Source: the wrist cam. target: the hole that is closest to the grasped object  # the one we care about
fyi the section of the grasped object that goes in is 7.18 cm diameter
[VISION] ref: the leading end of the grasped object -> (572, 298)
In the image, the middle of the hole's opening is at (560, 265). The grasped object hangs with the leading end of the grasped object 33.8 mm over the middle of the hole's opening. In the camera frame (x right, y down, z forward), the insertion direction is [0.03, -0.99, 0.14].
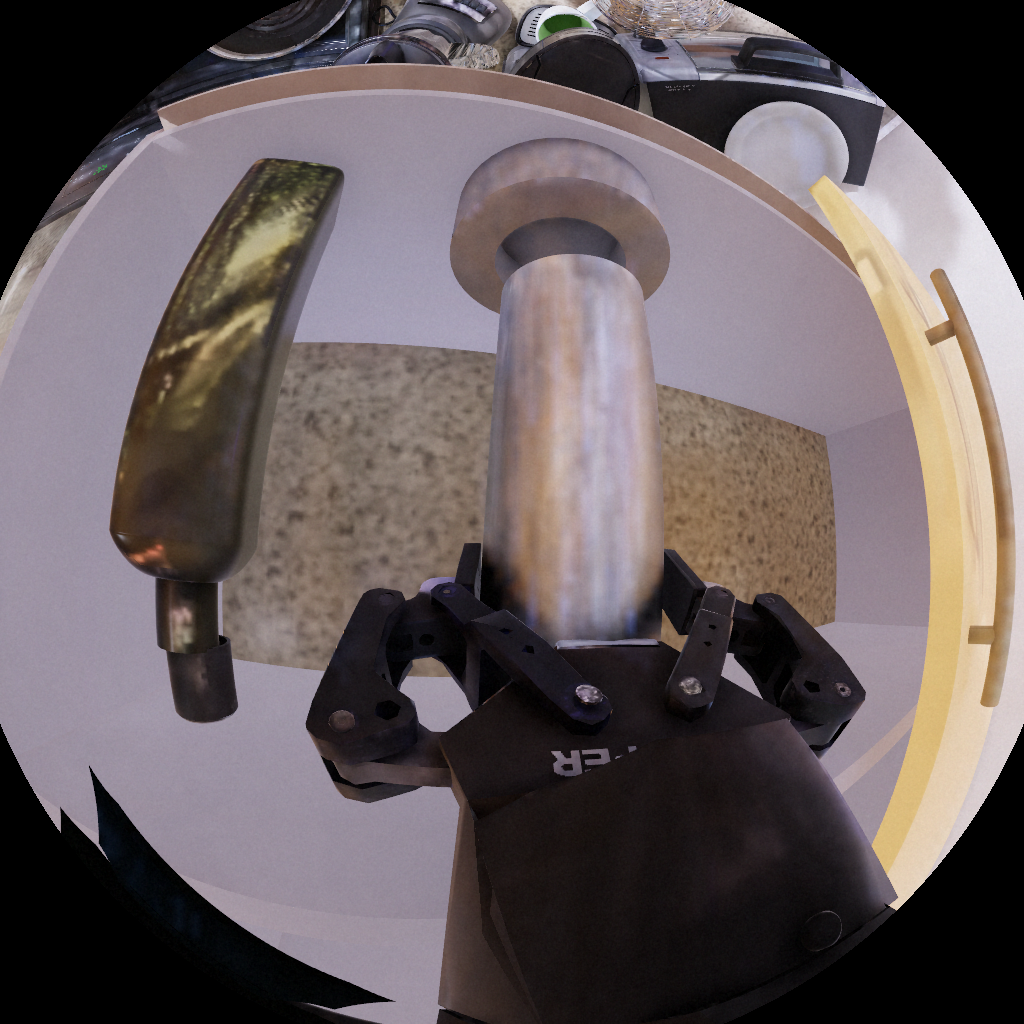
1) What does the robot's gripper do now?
Tilt the grasped object's tail end 4 degrees to the near side, pivoting on its leading end. Move the grasped object 5 mm left and 9 mm to the far side. Then push it straight in.
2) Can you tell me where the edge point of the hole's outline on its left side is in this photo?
(495, 269)
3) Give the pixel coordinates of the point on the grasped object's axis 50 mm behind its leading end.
(574, 386)
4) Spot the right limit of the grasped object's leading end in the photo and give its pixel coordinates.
(642, 300)
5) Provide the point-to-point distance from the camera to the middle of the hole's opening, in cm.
23.1 cm
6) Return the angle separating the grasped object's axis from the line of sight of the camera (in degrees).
54 degrees
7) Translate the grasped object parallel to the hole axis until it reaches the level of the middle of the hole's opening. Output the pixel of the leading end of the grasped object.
(569, 254)
